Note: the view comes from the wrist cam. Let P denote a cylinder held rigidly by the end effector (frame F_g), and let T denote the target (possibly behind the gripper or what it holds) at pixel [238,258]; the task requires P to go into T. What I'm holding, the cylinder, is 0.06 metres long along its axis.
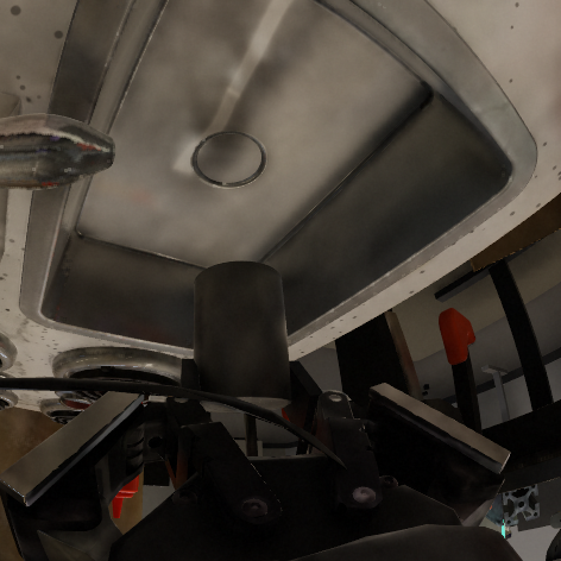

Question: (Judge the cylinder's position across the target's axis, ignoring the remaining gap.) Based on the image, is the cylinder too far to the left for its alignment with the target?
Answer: Yes
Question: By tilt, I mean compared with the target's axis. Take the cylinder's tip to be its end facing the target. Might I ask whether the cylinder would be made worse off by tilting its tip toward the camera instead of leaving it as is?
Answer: Yes
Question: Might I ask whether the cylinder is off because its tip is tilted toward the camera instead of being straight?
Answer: Yes
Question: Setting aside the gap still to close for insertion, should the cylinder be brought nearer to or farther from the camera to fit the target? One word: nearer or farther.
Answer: nearer
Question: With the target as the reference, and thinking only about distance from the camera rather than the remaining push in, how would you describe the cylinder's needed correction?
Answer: Closer to the camera
